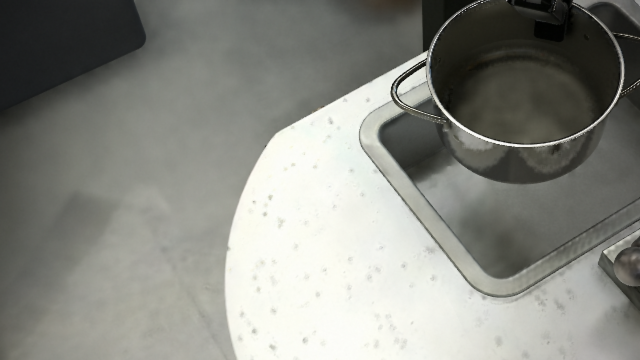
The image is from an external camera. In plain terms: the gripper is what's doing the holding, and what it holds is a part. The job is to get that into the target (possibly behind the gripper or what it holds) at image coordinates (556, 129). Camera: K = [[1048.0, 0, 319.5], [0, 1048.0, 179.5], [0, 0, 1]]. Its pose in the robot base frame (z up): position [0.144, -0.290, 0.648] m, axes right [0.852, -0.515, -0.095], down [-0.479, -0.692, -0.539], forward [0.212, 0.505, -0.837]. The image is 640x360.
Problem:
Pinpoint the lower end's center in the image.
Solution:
(518, 118)
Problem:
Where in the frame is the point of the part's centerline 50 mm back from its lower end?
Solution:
(523, 75)
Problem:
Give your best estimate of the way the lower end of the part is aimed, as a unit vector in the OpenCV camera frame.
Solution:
[0.10, 0.52, 0.85]
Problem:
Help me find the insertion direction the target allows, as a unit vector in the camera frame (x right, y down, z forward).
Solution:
[0.10, 0.54, 0.84]
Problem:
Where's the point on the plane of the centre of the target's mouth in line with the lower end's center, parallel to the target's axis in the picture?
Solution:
(515, 145)
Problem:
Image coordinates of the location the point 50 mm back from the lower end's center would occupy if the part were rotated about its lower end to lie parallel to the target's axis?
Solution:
(523, 74)
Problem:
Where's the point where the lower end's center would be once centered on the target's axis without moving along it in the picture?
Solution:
(560, 102)
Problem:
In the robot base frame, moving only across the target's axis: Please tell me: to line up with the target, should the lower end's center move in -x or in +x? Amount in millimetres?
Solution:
+x, 32.9 mm
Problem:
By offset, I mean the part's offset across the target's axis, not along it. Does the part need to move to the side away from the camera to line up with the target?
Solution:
Yes
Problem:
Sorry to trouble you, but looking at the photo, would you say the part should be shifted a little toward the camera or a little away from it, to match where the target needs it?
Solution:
away
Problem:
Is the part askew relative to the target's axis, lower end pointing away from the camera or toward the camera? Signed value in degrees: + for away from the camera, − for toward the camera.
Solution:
1
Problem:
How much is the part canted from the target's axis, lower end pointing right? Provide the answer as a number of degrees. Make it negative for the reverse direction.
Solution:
0
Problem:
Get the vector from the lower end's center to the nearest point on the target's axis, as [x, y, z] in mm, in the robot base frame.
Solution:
[32.9, -6.2, 0.0]
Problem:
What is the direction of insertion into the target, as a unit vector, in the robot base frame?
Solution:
[0.00, 0.00, -1.00]
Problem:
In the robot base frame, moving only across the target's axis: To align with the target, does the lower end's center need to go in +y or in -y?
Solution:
-y
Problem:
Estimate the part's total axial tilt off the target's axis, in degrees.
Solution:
1°
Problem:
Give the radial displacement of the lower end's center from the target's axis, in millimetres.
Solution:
33.4 mm
